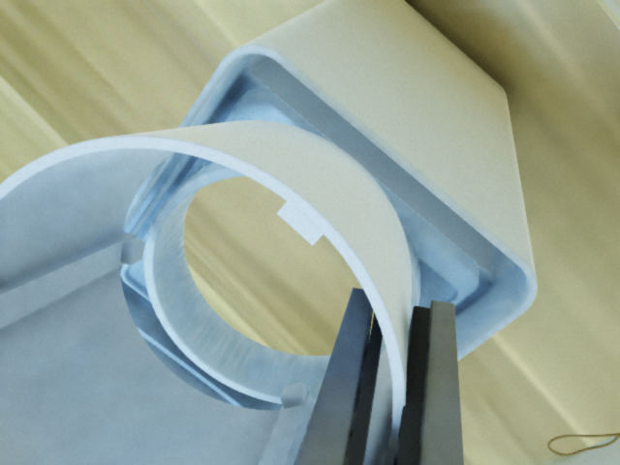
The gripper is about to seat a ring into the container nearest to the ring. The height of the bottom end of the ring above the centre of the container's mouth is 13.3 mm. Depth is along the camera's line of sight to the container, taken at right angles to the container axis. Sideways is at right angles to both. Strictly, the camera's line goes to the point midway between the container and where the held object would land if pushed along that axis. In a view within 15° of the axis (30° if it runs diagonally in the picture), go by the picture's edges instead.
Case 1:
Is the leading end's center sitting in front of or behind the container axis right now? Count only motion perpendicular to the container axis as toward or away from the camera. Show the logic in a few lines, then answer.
Leading end at [255, 276], container at [278, 295]
Gap along the axis ≈ 13.3 mm
Pushed straight in, it lands at [270, 252]
Its miss has a component of 33.1 px toward the viewer
Scale that way ≈ 2.76 px/mm
Offset = 33.1 / 2.76 = 12.0 mm
Answer: In front
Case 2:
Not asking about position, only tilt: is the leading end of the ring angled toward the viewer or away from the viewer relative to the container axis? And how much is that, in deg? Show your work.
If it were straight, the ring would be seen about 37° from end-on
It's seen about 23° from end-on
Its rear end leans 37 - 23 = 14° toward the viewer, so its leading end points away from the viewer
Answer: Away, 14°
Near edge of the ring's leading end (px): [333, 143]
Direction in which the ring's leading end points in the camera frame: [0.18, -0.22, 0.96]
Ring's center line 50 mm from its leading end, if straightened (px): [172, 410]
